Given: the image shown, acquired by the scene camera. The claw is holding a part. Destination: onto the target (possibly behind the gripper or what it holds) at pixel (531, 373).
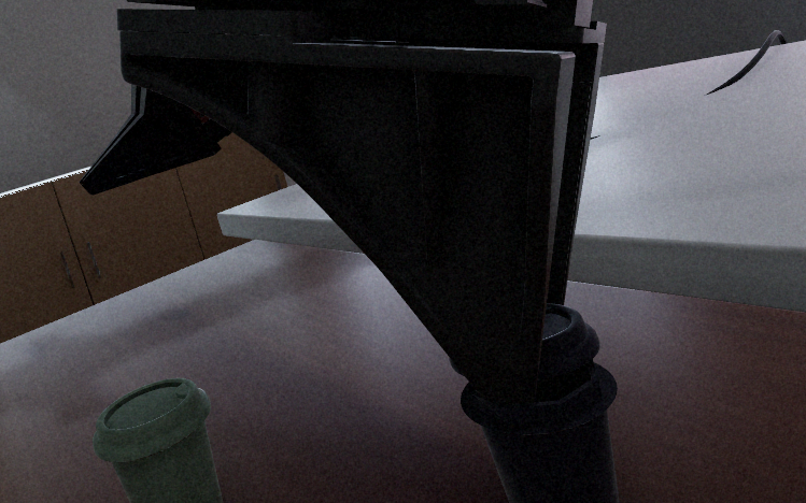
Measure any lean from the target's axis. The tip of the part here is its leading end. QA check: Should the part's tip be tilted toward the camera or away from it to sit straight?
The tip should be tilted 4° away from the camera.
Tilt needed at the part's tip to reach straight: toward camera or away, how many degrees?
Away, 4°
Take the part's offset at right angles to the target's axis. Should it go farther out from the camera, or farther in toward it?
Farther in toward the camera, 8.5 mm.
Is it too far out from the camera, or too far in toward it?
Too far out from the camera, 8.5 mm.
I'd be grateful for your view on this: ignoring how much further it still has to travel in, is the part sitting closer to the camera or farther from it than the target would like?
farther
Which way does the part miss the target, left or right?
left
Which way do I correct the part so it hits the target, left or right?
right
